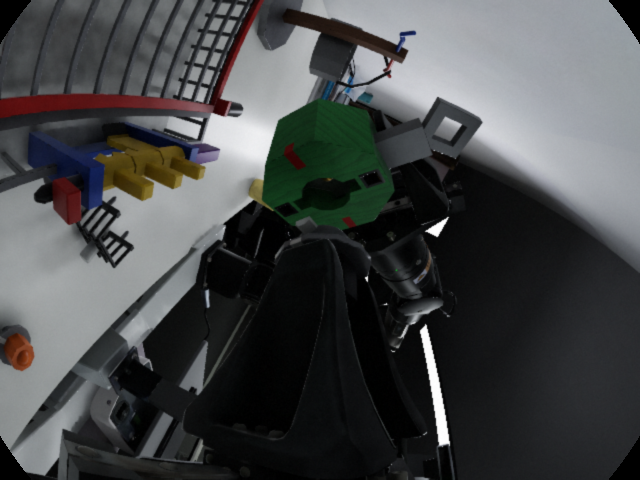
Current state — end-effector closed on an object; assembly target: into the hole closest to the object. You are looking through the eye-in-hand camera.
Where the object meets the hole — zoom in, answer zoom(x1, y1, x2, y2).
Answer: zoom(240, 150, 380, 290)
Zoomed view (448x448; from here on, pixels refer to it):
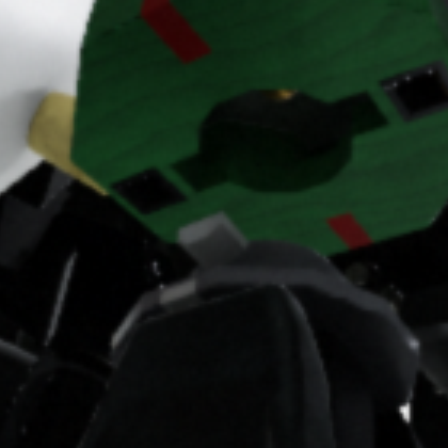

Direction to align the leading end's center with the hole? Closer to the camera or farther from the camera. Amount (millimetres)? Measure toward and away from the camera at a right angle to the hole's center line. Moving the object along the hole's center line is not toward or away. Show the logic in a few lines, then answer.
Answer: Leading end at (268, 288), hole at (276, 144)
Gap along the axis ≈ 27.3 mm
Pushed straight in, it lands at (274, 145)
Its miss has a component of 1.2 px farther from the camera
Scale that way ≈ 4.05 px/mm
Offset = 1.2 / 4.05 = 0.3 mm
Answer: 0.3 mm closer

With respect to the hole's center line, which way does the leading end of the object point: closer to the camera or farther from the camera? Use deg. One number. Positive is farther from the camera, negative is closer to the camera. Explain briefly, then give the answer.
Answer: If it were straight, the object would be seen about 58° from end-on
It's seen about 51° from end-on
Its rear end leans 58 - 51 = 7° closer to the camera, so its leading end points farther from the camera
Answer: 7

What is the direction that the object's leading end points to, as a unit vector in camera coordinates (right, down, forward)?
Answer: [0.04, -0.77, 0.63]
